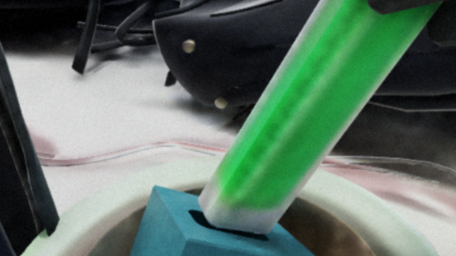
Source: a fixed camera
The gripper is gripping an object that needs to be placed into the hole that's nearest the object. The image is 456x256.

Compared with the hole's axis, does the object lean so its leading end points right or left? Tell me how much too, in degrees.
left, 11 deg

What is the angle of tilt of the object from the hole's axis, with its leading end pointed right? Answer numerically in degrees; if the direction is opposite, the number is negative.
-11

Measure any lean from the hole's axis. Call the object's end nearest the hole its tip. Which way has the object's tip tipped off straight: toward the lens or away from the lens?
Away from the lens, by 15°.

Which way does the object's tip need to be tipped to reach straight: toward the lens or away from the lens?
Toward the lens, by 15°.

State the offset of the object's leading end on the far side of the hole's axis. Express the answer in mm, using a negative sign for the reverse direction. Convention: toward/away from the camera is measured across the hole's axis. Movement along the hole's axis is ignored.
0.6

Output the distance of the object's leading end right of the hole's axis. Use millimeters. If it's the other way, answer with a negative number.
0.2

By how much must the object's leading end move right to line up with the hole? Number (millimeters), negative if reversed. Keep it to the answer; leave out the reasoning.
-0.2

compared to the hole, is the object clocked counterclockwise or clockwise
counterclockwise

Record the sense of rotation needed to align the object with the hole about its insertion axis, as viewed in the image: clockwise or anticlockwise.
clockwise
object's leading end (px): [232, 218]
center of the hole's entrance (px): [229, 225]
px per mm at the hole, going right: 3.9
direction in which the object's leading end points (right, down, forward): [-0.50, 0.74, 0.45]
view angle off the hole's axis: 74 deg
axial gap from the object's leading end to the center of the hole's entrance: 1.9 mm
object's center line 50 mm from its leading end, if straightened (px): [310, 21]
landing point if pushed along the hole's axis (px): [230, 225]
